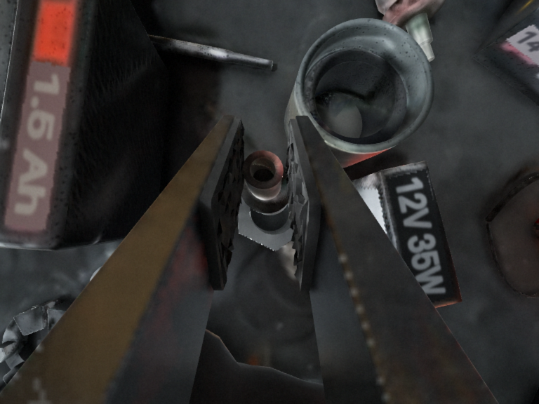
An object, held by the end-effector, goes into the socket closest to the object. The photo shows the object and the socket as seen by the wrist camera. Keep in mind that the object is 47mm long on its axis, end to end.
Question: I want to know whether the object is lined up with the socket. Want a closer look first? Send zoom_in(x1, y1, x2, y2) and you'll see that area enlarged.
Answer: zoom_in(180, 140, 310, 270)
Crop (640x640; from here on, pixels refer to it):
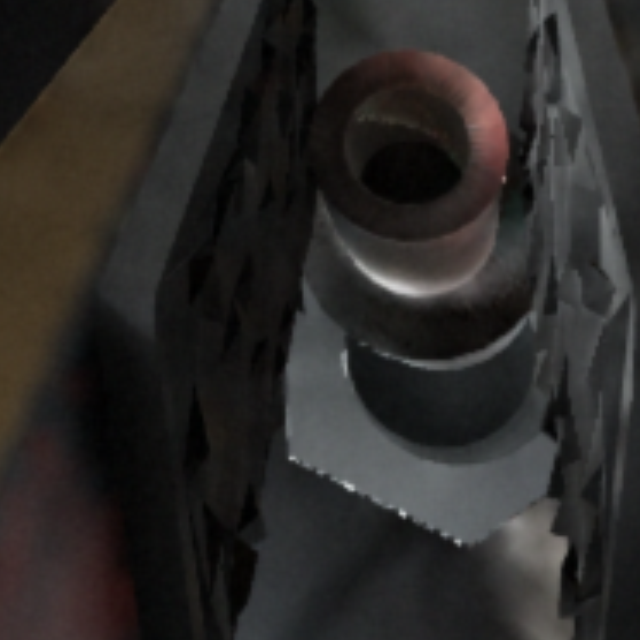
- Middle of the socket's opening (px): [457, 346]
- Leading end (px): [441, 271]
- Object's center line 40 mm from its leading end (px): [414, 174]
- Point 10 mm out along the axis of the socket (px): [465, 344]
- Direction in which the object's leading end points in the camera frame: [0.05, 0.14, 0.99]
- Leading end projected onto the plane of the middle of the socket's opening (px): [439, 274]
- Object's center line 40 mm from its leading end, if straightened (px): [477, 228]
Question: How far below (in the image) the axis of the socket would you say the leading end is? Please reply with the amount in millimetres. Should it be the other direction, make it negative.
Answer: -7.3
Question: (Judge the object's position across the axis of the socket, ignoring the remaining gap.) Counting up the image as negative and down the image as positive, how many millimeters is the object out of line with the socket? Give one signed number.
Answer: -7.3 mm
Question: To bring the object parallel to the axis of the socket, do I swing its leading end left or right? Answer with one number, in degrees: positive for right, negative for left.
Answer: -6
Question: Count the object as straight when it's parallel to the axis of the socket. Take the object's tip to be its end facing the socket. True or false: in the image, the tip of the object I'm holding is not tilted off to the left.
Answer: True
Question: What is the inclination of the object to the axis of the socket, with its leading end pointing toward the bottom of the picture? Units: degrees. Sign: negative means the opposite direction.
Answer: 5
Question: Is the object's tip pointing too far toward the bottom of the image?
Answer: Yes
